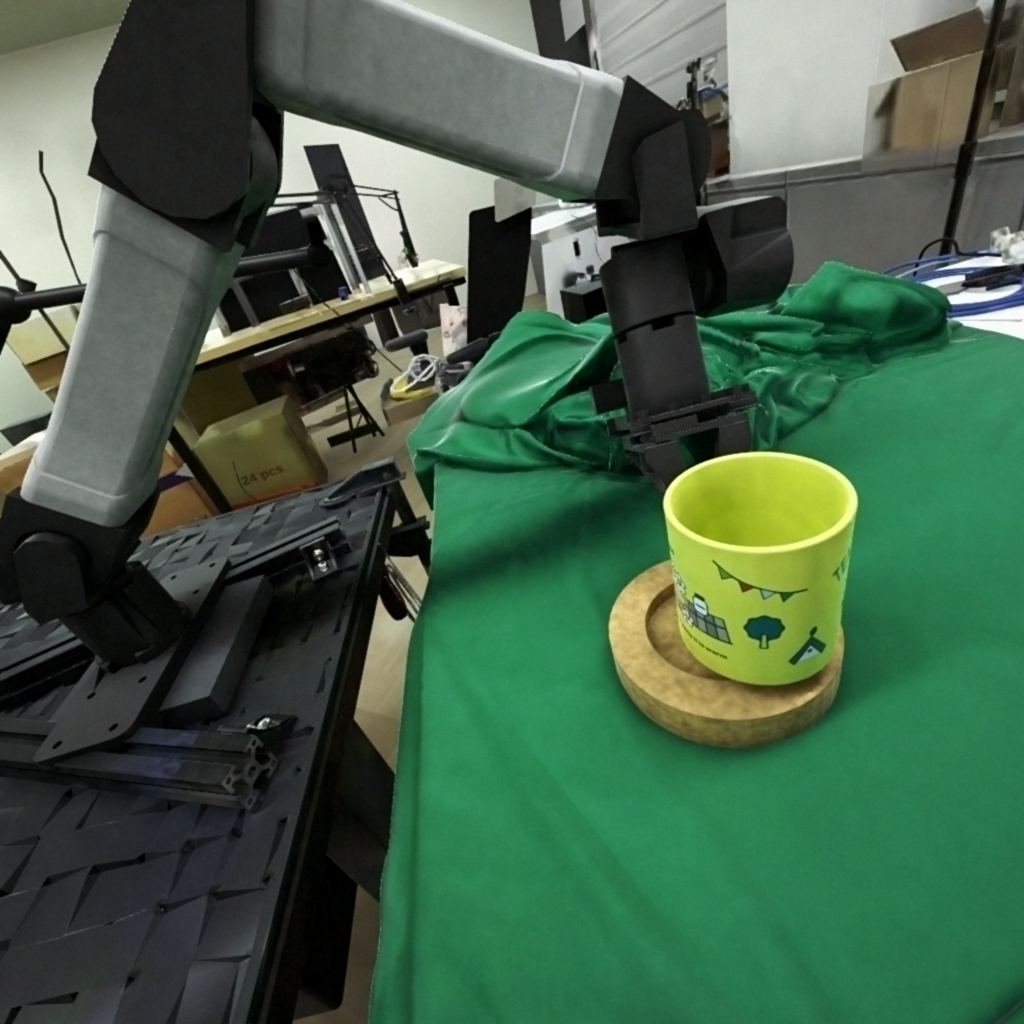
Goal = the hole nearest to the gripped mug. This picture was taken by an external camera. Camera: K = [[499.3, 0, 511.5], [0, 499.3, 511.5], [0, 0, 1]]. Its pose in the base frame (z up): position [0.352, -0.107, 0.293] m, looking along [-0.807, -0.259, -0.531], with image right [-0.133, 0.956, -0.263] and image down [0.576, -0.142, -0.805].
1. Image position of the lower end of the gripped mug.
(753, 627)
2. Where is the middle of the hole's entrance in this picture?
(716, 621)
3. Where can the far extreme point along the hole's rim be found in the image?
(716, 574)
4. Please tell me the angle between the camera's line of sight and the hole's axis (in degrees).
42°
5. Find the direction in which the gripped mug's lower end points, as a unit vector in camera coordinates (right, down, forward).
[0.26, 0.81, 0.53]
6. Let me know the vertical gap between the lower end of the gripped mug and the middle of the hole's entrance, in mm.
12 mm
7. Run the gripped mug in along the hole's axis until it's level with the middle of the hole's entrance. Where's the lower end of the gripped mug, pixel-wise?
(753, 641)
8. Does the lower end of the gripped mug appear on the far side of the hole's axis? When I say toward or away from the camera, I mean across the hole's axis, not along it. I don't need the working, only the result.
No
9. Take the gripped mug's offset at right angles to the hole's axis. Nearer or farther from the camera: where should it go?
farther
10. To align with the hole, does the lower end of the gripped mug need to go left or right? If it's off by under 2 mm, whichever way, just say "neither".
Left
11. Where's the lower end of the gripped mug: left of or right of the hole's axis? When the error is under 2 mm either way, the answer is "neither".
Right
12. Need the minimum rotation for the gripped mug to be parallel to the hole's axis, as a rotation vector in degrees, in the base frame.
[0, 1, 0]
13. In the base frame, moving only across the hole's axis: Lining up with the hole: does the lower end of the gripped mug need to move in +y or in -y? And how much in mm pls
-y, 18 mm
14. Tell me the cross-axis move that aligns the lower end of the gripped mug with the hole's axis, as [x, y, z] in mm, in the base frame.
[-18.0, -18.2, 0.0]
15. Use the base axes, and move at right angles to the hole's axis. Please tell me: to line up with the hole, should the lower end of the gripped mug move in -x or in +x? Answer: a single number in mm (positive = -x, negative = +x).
18
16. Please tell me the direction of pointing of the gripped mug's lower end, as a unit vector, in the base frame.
[0.01, 0.00, -1.00]
